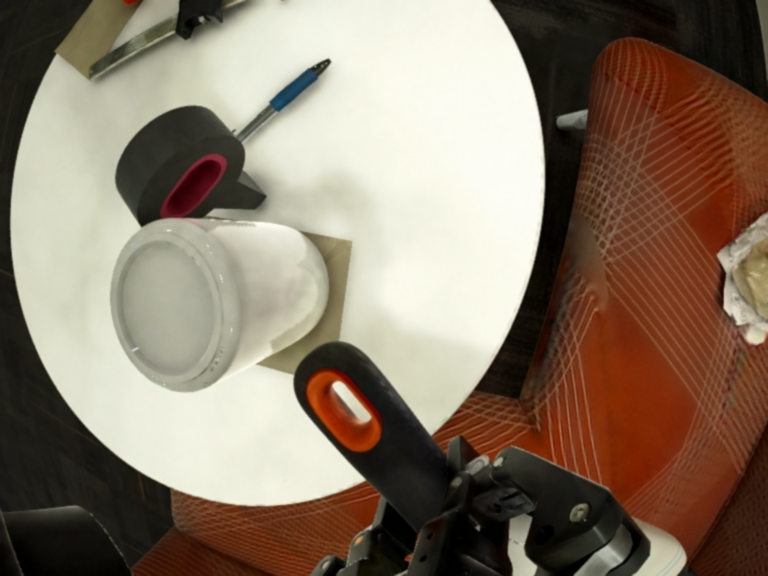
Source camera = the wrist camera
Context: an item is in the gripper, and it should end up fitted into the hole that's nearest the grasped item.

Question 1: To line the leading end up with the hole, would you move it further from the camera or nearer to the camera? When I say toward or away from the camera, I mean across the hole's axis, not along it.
Further

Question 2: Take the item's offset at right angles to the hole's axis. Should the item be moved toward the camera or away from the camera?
away from the camera

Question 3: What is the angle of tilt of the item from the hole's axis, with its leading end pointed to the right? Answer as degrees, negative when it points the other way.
1

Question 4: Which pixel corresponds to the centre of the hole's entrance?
(193, 188)

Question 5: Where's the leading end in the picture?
(308, 353)

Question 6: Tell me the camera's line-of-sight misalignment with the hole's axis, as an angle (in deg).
58°

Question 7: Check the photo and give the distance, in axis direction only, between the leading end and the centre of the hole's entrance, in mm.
110.6 mm

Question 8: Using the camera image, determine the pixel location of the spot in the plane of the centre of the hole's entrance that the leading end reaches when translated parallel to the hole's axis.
(168, 183)
